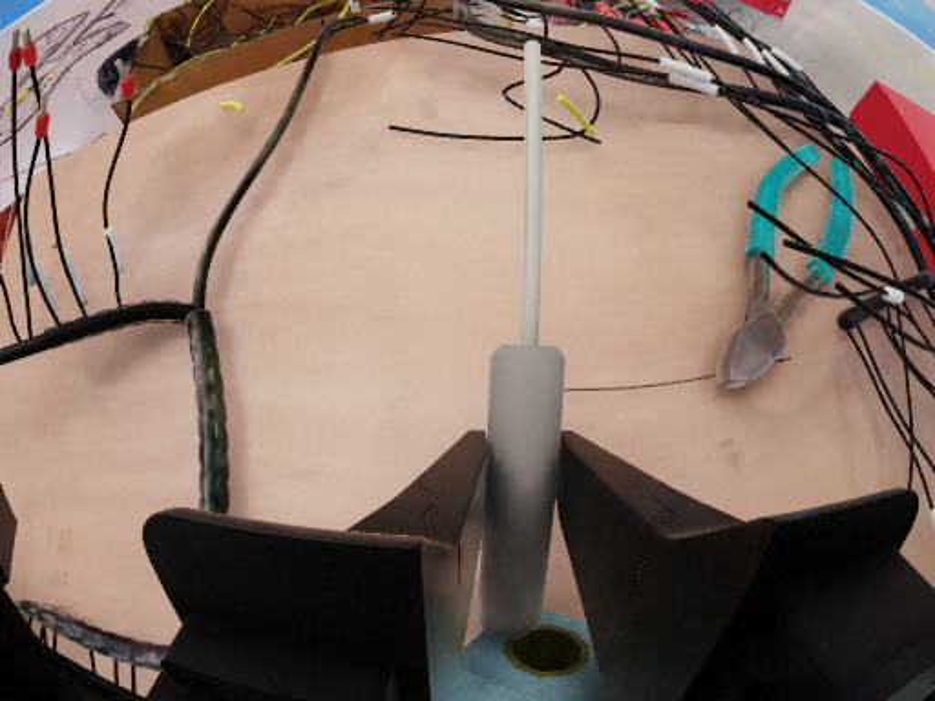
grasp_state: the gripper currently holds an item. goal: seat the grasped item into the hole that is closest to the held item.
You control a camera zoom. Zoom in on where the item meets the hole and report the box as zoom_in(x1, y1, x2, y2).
zoom_in(340, 391, 650, 701)
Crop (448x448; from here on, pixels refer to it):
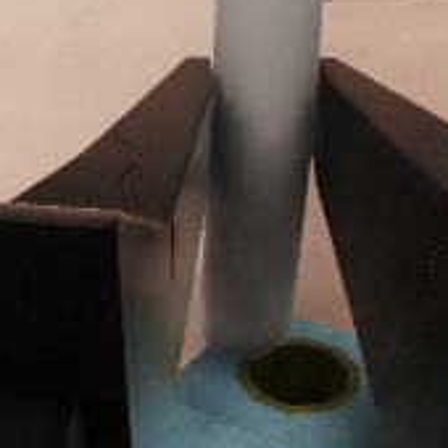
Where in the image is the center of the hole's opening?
[298, 373]
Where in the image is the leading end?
[243, 338]
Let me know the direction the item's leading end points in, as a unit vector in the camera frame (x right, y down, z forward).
[-0.04, 1.00, 0.05]
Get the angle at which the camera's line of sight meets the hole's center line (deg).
50
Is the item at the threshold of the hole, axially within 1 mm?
yes
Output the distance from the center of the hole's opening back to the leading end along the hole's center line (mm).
0.4
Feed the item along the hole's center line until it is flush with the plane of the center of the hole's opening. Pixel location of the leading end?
[243, 340]
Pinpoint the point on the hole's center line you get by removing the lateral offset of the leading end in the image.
[299, 371]
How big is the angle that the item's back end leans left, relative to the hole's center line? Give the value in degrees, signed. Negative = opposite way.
1
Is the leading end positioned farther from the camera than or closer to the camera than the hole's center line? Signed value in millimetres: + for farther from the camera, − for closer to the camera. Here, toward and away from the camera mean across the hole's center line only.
8.0
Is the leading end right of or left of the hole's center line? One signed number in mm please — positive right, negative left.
-10.5
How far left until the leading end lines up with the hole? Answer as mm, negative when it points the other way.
-10.5
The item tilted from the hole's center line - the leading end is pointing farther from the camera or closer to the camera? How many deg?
1° farther
